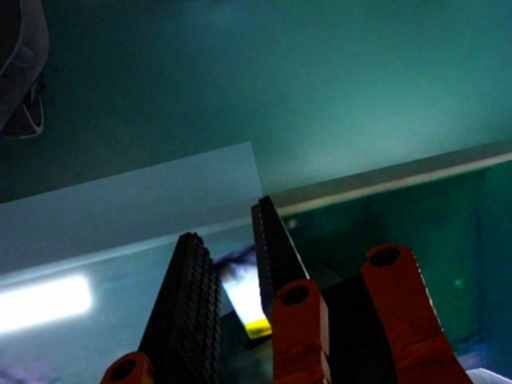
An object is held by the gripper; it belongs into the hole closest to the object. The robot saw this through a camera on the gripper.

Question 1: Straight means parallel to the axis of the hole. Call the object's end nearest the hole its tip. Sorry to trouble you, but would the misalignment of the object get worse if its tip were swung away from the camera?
No
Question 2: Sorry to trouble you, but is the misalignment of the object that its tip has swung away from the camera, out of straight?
No
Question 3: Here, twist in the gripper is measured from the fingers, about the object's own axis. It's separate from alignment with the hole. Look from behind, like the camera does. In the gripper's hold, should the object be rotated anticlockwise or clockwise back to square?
It should be rotated anticlockwise by 14 degrees.
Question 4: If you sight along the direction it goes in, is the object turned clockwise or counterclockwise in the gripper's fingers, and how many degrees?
Clockwise, 14 degrees
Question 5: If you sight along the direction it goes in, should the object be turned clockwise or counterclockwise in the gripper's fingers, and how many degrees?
Counterclockwise, 14 degrees
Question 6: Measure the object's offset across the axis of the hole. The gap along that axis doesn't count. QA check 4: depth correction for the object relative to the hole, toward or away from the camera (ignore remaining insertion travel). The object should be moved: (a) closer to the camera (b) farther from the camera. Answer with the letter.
b
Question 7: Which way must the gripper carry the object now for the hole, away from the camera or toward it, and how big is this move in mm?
Away from the camera, 2.0 mm.
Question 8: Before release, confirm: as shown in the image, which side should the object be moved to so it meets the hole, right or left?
Left
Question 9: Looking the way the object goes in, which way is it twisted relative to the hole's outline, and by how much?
Clockwise, 30°
